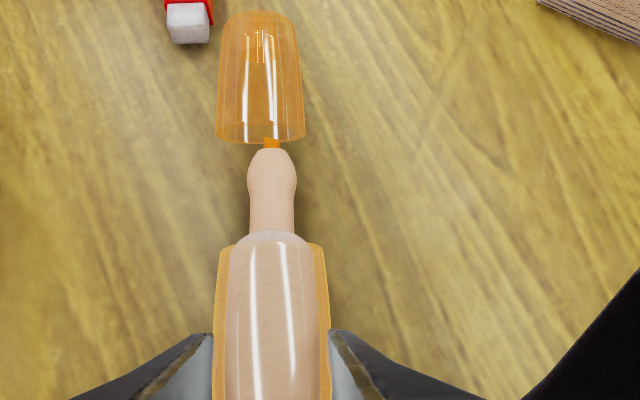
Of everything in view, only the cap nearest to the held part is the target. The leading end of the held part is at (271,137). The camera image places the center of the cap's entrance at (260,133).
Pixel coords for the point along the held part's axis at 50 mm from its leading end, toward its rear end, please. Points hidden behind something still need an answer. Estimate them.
(272,319)

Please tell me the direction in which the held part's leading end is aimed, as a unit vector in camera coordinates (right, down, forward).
[-0.04, -0.90, 0.44]

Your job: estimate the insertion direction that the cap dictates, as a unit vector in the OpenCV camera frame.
[-0.05, -0.96, 0.28]

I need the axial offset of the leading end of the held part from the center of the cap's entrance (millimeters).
2.8 mm

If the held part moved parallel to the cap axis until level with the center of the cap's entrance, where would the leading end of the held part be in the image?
(271,127)

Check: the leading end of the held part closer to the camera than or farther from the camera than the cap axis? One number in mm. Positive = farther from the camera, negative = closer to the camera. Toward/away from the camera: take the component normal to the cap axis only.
-4.0

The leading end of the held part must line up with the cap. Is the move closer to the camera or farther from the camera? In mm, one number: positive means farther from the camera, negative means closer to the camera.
4.0

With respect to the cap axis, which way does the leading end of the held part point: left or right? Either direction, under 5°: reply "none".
none

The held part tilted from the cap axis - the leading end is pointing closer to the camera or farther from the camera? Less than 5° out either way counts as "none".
Farther
